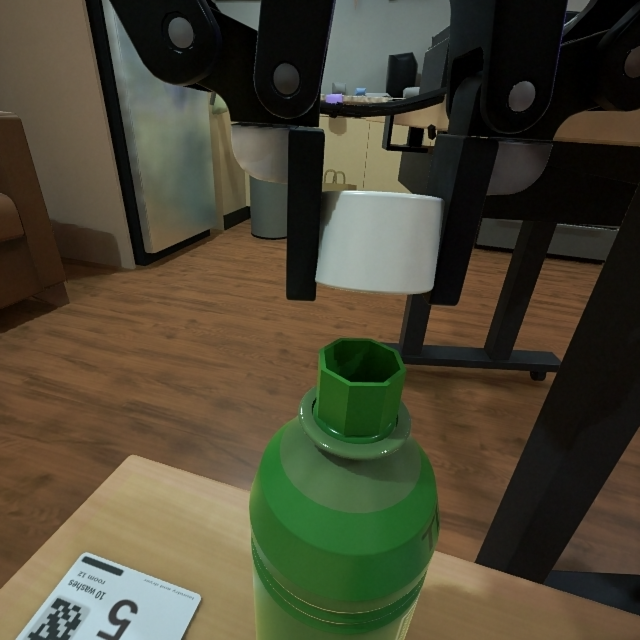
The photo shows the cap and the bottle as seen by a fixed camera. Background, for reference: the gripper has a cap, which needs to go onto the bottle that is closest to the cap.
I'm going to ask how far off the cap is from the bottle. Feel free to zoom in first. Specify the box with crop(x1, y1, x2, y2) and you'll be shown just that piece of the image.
crop(220, 150, 510, 440)
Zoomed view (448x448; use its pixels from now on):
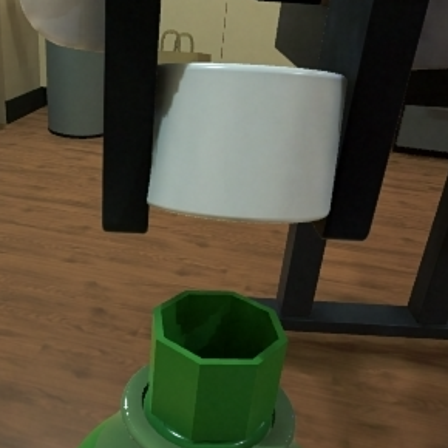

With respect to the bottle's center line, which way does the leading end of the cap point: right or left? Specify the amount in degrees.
right, 2°

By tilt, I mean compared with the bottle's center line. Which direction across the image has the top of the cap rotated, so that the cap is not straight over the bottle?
Left

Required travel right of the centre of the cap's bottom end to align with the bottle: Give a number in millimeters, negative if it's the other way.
0

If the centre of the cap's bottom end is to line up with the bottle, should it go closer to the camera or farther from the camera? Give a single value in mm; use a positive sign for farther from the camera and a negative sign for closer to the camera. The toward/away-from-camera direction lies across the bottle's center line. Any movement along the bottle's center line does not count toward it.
0

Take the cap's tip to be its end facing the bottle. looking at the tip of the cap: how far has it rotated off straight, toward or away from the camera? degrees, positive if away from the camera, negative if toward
-13°

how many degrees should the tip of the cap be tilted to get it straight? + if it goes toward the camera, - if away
-13°
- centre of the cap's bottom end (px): (232, 205)
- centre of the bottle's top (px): (218, 324)
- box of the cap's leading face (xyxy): [140, 191, 328, 224]
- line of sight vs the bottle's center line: 56°
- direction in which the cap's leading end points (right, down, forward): [-0.06, 0.96, 0.26]
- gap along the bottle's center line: 23 mm
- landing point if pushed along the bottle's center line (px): (217, 322)
